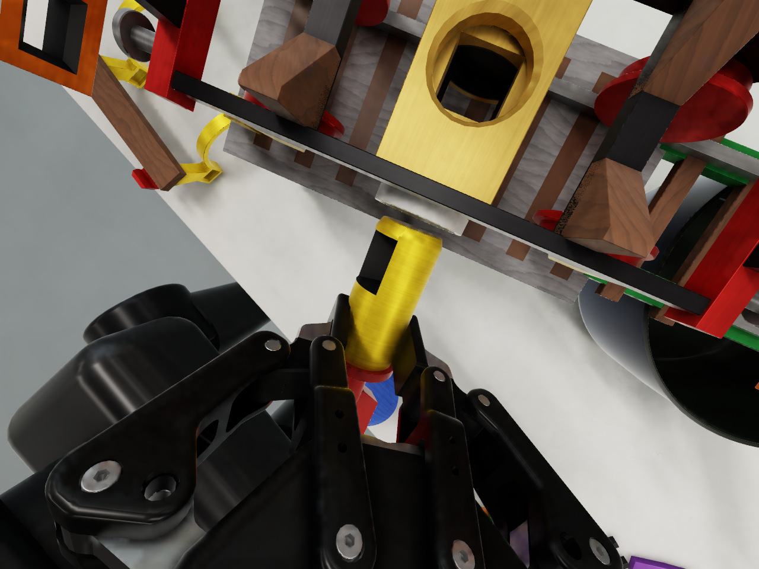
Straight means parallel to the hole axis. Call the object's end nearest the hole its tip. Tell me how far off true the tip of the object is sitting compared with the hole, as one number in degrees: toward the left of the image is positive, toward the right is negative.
1.6°
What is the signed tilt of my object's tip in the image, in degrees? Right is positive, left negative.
-1.6°
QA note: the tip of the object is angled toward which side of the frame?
Left
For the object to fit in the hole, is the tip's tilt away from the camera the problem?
No
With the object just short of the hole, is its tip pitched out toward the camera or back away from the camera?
Out toward the camera
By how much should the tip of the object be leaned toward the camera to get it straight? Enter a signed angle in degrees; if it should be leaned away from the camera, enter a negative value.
-2.0°
